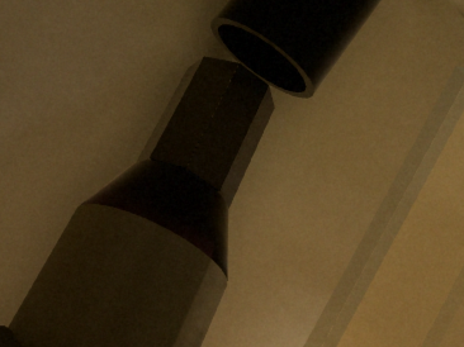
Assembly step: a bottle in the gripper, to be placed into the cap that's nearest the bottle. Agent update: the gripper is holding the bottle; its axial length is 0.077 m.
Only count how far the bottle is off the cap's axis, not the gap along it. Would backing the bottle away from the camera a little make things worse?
Yes
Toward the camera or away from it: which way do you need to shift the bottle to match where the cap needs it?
Toward
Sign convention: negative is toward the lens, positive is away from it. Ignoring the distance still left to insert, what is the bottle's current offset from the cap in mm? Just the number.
5
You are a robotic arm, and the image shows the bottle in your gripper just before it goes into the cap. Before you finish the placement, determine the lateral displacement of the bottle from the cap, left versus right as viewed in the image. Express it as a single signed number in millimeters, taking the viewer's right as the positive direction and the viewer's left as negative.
-1 mm
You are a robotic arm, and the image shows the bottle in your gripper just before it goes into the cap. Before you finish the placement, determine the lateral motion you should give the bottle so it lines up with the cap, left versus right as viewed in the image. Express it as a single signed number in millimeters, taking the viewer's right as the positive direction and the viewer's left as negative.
+1 mm
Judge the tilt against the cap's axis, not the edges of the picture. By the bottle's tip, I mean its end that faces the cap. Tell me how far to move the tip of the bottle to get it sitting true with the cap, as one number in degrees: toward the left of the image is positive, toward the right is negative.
-8.9°
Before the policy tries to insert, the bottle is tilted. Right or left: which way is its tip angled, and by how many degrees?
Left, 8.9 degrees
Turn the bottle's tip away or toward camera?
toward
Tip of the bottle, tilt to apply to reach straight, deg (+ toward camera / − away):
17.8°
